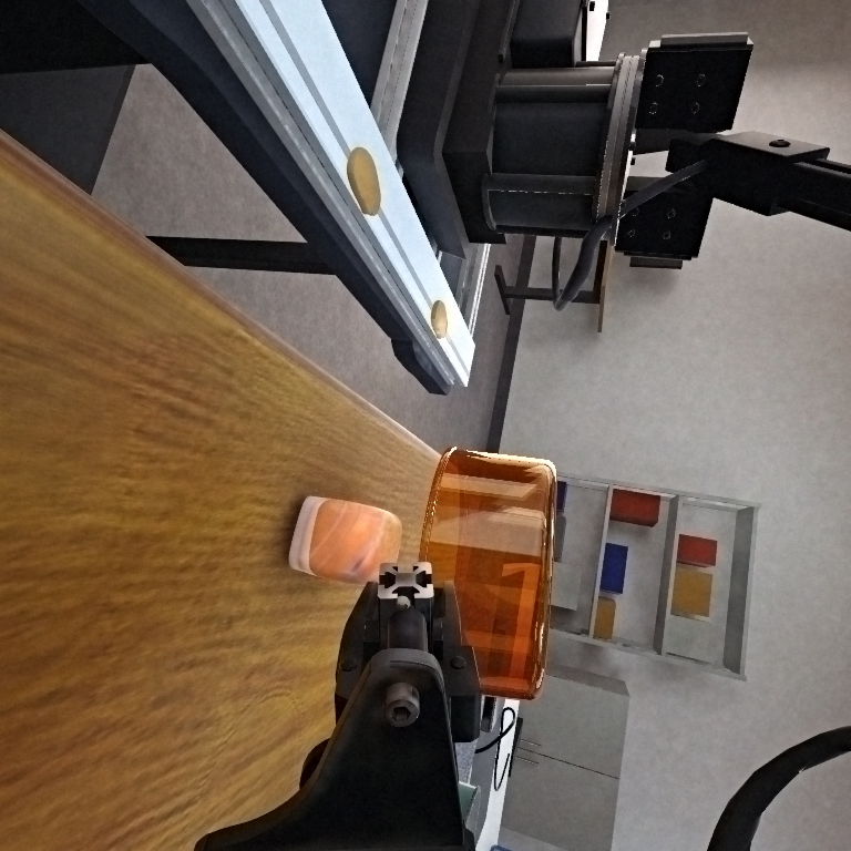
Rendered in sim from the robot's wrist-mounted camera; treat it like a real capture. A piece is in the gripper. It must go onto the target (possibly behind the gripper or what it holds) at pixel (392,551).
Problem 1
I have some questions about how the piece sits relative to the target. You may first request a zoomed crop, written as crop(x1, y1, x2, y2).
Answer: crop(260, 490, 590, 820)
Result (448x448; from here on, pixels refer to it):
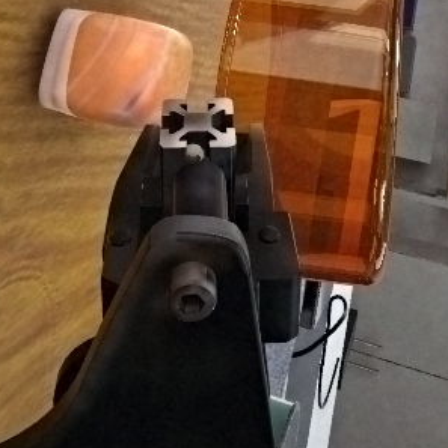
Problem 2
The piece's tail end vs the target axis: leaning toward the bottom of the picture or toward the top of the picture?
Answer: Up
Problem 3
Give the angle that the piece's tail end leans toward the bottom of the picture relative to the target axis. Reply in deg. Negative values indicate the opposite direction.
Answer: -5
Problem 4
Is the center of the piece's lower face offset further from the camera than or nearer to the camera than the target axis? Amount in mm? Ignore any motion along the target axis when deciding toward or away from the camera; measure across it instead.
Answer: Nearer, 8.8 mm
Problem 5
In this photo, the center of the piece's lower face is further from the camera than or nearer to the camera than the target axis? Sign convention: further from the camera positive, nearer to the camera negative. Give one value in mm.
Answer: -8.8
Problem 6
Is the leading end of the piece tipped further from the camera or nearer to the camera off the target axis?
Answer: Nearer
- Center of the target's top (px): [179, 83]
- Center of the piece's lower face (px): [246, 98]
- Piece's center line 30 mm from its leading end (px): [359, 112]
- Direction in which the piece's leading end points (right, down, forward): [-0.98, -0.07, 0.21]
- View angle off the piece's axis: 81°
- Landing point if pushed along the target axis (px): [169, 81]
